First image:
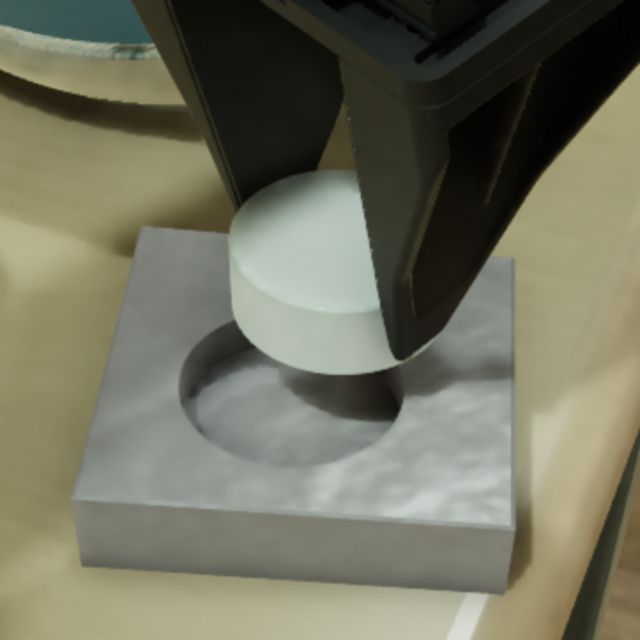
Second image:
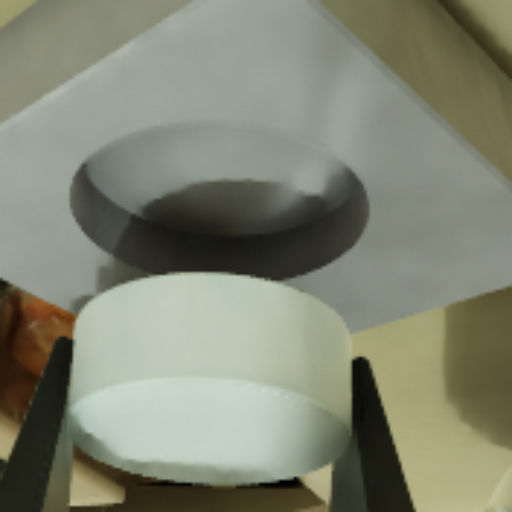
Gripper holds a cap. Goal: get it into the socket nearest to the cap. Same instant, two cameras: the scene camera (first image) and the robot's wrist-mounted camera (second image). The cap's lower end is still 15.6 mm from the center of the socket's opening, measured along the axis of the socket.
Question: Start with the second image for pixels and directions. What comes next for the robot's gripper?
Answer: Shift the cap 13.3 mm closer to the camera. Then slide it straight in.
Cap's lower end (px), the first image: (341, 300)
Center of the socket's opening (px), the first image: (292, 384)
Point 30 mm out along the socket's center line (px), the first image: (292, 273)
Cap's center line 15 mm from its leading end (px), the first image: (341, 243)
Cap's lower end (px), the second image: (211, 340)
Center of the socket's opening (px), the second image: (218, 214)
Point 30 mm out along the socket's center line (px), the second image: (206, 393)
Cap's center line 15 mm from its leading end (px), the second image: (207, 428)
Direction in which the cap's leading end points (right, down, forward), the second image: [0.06, -0.89, 0.45]
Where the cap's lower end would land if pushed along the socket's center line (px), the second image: (217, 256)
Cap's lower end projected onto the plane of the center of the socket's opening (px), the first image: (339, 355)
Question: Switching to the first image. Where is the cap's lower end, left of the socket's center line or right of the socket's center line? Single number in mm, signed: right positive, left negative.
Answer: 9.7
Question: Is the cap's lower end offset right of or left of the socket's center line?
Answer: Right
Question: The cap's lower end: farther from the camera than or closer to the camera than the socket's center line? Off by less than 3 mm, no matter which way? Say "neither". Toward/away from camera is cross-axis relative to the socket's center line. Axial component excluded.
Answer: Farther
